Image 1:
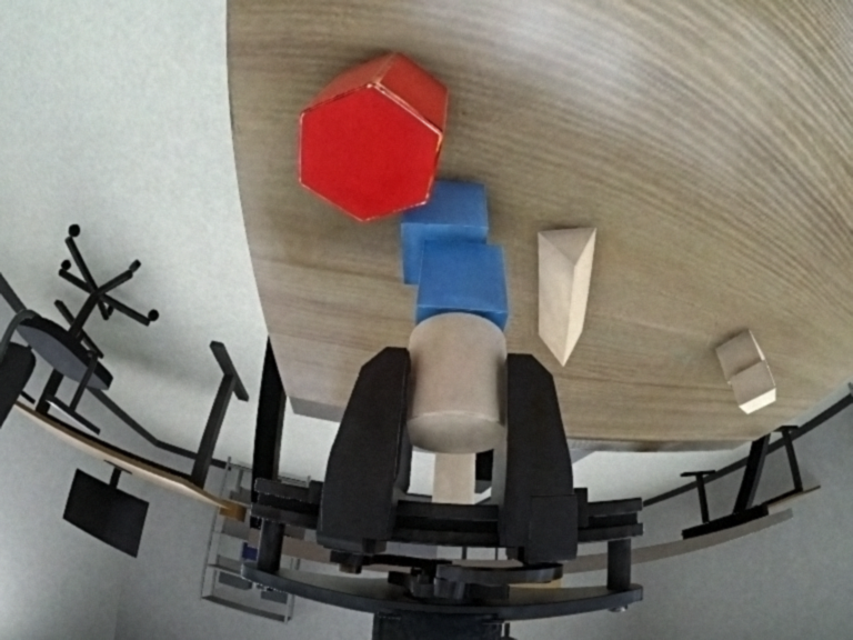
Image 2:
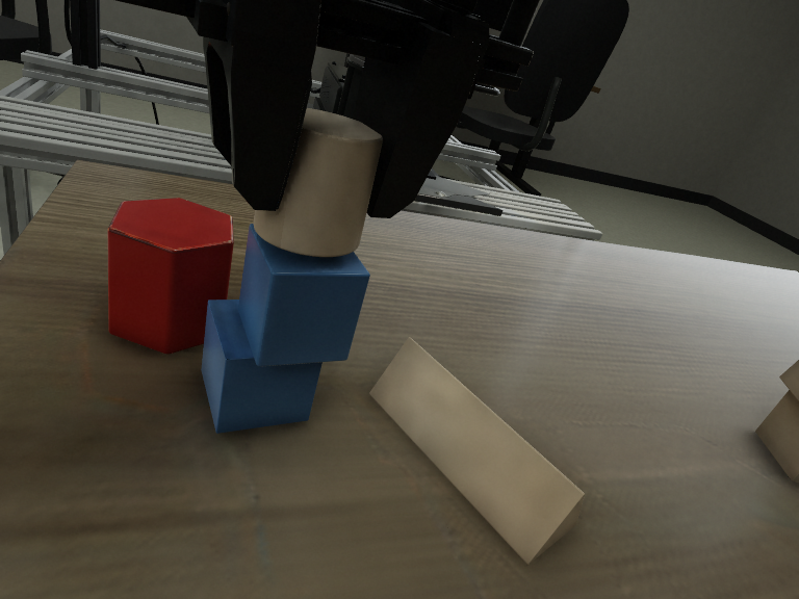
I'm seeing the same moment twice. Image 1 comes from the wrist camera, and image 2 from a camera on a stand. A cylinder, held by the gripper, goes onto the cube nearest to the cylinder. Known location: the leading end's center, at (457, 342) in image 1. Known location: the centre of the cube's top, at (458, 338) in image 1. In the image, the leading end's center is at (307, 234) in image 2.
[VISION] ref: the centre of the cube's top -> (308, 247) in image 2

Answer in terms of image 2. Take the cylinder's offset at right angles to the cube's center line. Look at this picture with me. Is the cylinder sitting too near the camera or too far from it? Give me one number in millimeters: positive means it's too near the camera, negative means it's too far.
-1.7 mm
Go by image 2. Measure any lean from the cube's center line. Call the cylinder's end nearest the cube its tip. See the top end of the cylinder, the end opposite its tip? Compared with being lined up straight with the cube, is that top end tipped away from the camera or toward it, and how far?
Away from the camera, 2 degrees.
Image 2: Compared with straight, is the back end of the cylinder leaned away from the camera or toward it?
Away from the camera
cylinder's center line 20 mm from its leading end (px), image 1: (455, 401)
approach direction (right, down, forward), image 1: [0.08, -0.79, 0.61]
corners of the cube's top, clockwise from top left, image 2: (248, 222), (337, 227), (372, 274), (271, 273)
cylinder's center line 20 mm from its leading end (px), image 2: (319, 163)
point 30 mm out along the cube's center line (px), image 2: (329, 140)
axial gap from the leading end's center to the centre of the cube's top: 3.1 mm
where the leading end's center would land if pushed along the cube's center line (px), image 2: (305, 244)
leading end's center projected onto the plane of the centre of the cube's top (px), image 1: (457, 334)
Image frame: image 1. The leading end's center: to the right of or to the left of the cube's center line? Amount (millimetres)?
left, 0.2 mm
